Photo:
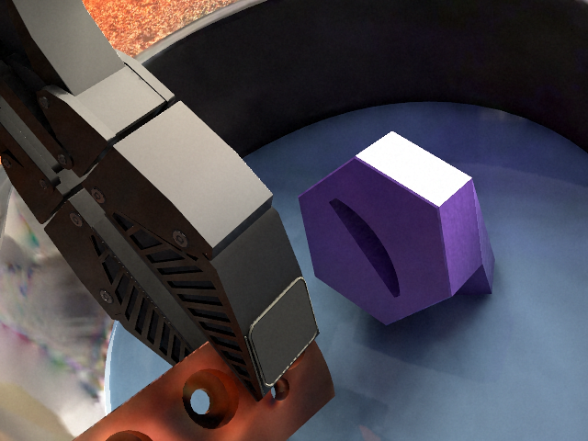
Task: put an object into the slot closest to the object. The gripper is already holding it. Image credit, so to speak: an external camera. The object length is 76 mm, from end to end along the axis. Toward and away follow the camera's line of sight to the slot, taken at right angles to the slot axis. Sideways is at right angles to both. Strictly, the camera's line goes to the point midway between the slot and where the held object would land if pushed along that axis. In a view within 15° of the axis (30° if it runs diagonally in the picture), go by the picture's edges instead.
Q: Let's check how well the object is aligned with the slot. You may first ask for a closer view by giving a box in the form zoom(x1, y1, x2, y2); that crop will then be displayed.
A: zoom(120, 90, 470, 440)
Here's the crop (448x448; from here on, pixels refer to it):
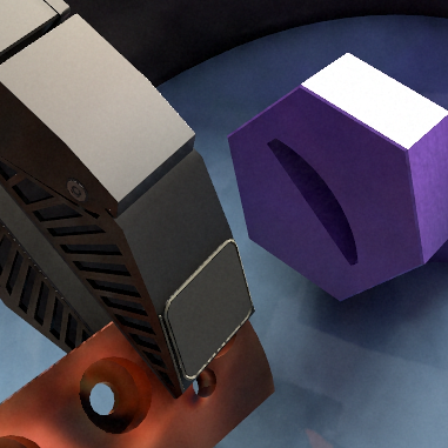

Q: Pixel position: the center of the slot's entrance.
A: (320,198)

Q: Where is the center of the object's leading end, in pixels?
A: (240,323)

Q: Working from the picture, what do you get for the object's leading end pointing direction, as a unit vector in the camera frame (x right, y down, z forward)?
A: [0.65, -0.42, 0.63]

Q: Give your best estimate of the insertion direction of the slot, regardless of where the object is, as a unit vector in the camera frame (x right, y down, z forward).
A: [0.58, -0.41, 0.70]

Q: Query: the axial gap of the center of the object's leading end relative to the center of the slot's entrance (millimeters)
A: 31.3 mm

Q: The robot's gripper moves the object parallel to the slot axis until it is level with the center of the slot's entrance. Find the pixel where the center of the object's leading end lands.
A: (311,258)

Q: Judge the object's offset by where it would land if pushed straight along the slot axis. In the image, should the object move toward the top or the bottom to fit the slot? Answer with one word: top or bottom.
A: top

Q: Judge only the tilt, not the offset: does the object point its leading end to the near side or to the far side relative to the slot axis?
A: near side

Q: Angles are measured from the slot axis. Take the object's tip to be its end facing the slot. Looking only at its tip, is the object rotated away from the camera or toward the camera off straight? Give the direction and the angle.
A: Toward the camera, 5°

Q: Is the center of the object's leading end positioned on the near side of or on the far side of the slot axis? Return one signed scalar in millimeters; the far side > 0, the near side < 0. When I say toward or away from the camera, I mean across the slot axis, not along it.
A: 15.7

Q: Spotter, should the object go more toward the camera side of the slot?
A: Yes

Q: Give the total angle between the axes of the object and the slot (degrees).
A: 6°

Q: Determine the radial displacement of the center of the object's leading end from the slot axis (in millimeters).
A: 18.4 mm
